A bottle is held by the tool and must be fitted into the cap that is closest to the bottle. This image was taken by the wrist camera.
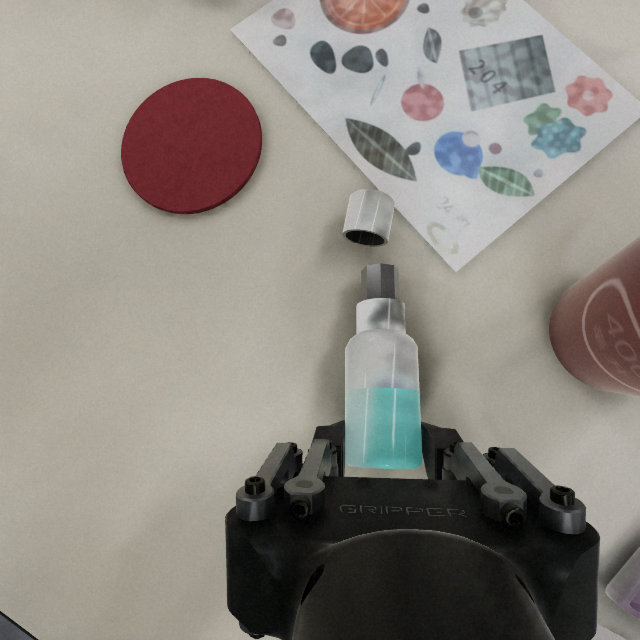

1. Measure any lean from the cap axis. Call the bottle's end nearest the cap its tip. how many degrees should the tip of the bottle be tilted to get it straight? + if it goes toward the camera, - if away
+7°

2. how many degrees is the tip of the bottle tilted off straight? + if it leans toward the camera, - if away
-7°

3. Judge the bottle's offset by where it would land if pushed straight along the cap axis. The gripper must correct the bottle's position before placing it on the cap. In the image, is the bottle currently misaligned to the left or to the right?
To the right

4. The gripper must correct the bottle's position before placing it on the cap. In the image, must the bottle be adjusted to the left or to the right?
To the left

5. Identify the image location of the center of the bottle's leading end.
[379, 270]

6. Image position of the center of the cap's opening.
[364, 238]

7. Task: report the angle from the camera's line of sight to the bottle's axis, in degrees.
68°

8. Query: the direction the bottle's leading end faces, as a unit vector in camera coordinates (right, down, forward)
[0.02, -0.96, 0.27]

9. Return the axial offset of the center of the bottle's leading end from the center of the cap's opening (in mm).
15.5 mm

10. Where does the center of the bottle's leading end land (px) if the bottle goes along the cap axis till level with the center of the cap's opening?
[384, 243]
